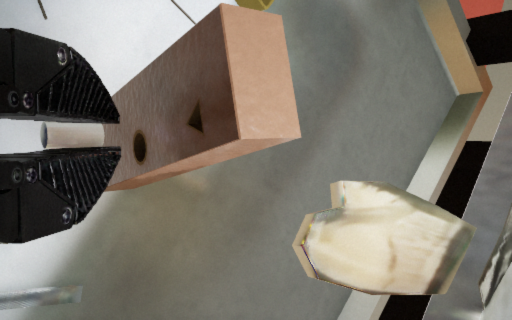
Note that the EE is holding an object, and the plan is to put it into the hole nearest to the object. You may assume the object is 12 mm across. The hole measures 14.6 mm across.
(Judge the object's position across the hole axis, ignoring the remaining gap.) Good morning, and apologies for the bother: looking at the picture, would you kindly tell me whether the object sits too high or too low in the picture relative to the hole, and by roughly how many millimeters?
Too high, by 7 mm
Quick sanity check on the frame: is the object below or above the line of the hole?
Above
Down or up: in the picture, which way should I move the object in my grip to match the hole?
down
